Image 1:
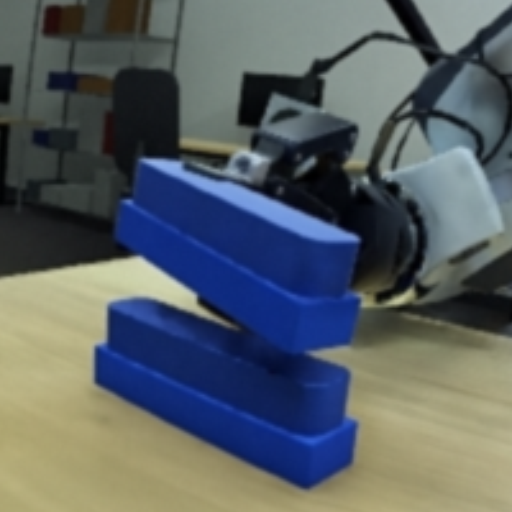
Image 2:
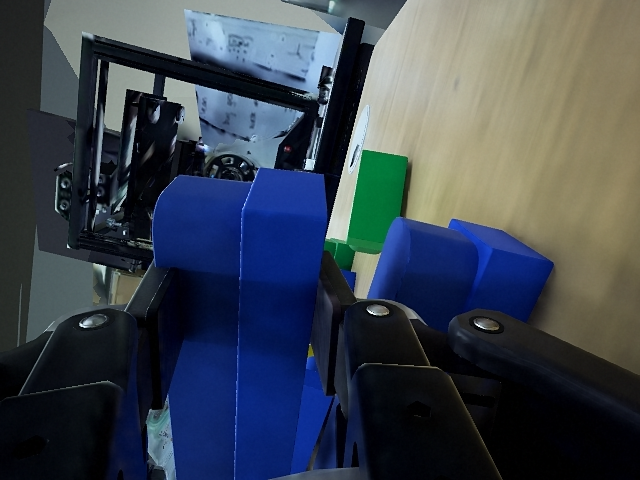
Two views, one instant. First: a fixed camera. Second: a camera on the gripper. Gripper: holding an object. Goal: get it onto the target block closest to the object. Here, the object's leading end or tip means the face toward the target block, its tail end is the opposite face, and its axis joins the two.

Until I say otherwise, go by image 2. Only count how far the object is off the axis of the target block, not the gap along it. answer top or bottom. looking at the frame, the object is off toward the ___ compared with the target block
top

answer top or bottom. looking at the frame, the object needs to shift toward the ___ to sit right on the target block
bottom

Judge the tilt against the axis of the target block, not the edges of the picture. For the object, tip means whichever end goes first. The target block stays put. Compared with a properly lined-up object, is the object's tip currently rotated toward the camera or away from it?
The tip is rotated 3.8° toward the camera.

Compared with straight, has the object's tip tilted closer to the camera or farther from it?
Closer to the camera.

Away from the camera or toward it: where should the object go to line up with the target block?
Away from it

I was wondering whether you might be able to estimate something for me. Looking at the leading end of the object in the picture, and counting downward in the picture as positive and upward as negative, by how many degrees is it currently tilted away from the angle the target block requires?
-6.1°

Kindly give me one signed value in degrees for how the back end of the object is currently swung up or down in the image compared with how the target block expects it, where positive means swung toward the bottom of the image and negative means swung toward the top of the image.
+6.1°
